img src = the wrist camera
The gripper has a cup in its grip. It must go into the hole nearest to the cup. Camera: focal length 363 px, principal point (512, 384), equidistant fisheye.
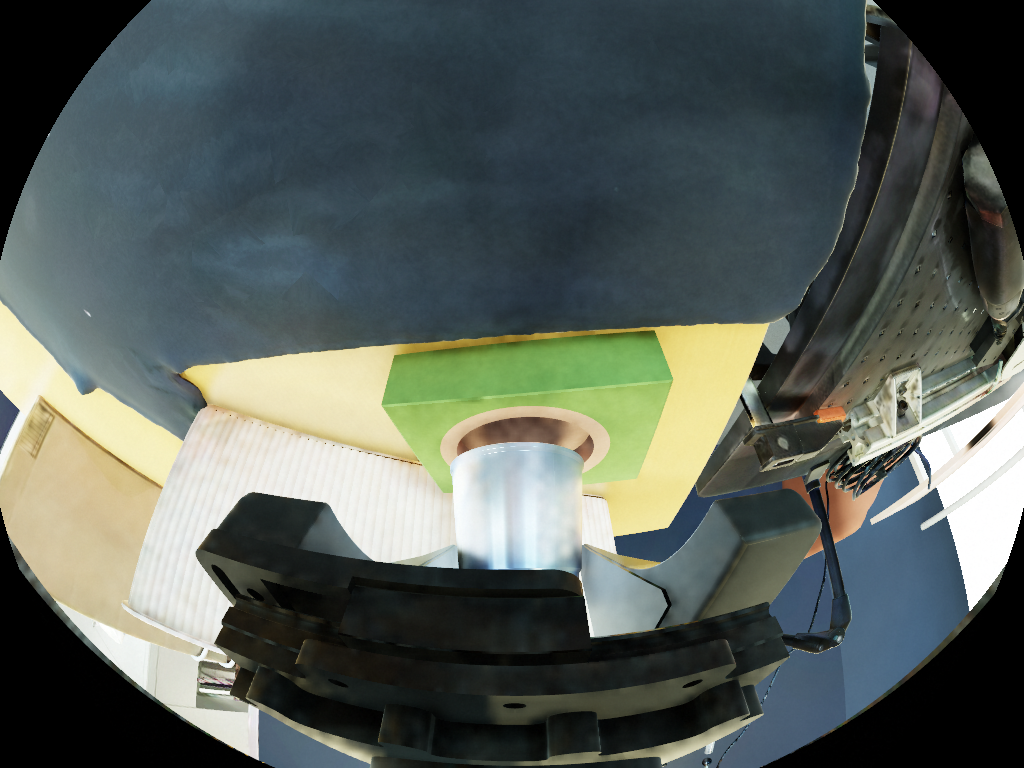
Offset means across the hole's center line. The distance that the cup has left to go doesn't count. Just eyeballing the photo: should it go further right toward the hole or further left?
It should go further right.
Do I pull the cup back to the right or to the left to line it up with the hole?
right
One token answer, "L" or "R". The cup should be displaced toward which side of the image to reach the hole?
R
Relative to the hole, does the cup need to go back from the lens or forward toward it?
Back from the lens, 3.5 mm.
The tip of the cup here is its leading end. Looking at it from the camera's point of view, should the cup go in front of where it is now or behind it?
behind
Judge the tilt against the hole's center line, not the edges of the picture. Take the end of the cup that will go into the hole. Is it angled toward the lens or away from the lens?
Toward the lens
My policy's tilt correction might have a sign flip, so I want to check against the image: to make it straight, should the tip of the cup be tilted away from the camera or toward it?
The tip should be tilted away from the camera.
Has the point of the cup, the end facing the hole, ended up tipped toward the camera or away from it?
Toward the camera
